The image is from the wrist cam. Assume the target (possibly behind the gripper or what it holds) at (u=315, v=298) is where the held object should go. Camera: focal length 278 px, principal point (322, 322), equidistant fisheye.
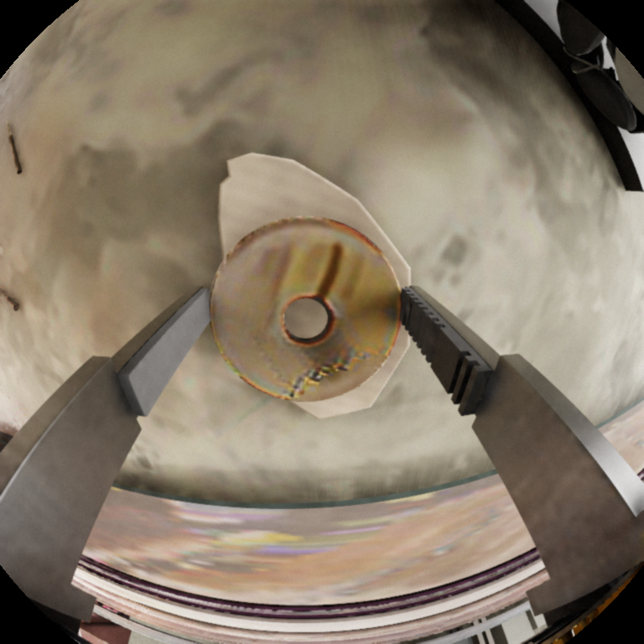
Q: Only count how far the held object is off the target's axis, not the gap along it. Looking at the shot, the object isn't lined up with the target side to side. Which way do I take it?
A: Right

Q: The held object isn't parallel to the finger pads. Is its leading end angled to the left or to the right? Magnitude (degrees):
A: Unclear from this view: somewhere between 31° left and 11° right. I'd look again from closer, or from another side.

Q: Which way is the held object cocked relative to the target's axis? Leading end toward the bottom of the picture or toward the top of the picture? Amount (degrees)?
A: 0°

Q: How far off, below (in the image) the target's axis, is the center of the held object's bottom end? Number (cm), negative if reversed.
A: 0.06

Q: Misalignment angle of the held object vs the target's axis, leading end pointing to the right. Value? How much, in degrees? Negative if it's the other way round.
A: -1
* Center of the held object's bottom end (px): (305, 318)
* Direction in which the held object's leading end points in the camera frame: [-0.05, -0.33, 0.94]

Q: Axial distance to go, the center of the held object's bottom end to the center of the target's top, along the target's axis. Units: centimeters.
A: Can't tell exactly when looking along the axis: roughly 1.80 to 3.10 cm. A look from the side would settle it.
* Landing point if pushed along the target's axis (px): (306, 300)
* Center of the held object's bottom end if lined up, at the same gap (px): (316, 316)
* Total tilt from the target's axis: 1°
